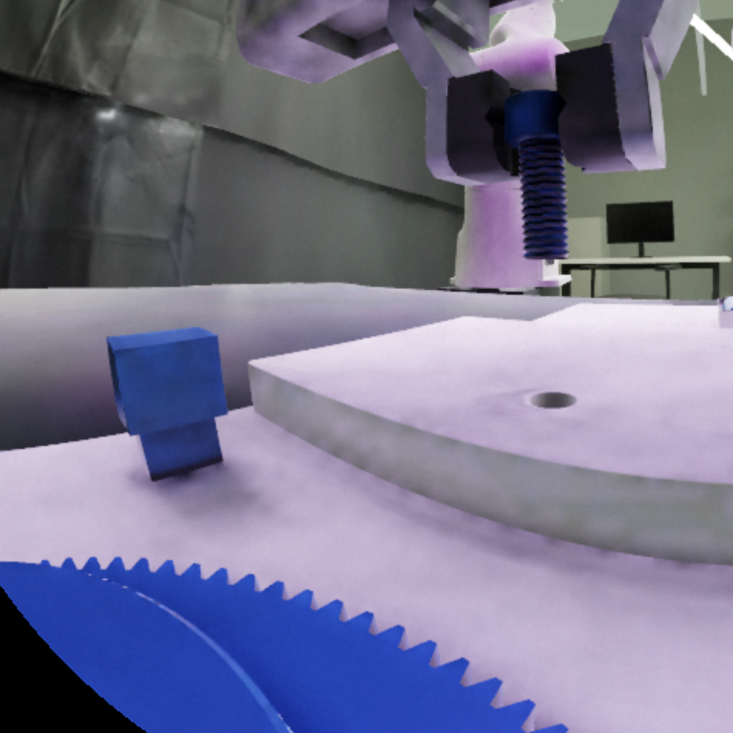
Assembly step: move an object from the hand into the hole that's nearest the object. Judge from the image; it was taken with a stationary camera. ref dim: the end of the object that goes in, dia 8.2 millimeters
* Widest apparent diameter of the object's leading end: 47 px
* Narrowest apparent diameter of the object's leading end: 1 px
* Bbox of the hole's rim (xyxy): [529, 391, 576, 407]
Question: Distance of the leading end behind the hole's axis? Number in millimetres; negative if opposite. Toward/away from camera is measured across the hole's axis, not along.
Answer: -4.2
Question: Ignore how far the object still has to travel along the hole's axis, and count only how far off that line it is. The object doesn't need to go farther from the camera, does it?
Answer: Yes, it does.
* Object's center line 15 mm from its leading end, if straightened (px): (544, 172)
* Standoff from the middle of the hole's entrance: 26.8 mm
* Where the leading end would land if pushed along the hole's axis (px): (545, 407)
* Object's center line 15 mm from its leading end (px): (544, 172)
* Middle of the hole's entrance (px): (552, 399)
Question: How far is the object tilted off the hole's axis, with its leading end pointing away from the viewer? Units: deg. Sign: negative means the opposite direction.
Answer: 1.0
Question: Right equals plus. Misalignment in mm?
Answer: -1.3 mm
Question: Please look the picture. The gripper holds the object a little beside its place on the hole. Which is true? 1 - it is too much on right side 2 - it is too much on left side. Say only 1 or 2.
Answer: 2
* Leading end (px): (545, 259)
